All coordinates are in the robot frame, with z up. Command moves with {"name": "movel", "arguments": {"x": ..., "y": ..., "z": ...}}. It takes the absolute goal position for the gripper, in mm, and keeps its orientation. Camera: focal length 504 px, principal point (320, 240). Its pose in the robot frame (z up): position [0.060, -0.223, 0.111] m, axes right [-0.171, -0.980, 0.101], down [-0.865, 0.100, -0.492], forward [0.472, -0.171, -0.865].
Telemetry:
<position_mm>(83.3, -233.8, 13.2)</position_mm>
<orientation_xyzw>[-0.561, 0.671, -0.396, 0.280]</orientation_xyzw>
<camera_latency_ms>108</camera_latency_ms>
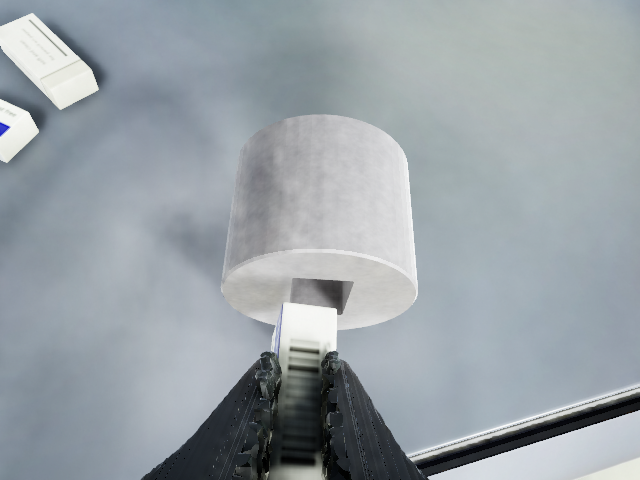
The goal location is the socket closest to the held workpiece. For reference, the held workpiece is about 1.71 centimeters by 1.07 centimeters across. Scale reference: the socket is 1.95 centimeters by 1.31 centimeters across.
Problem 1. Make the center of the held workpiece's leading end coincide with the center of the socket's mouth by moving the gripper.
{"name": "movel", "arguments": {"x": 90.8, "y": -239.1, "z": 6.8}}
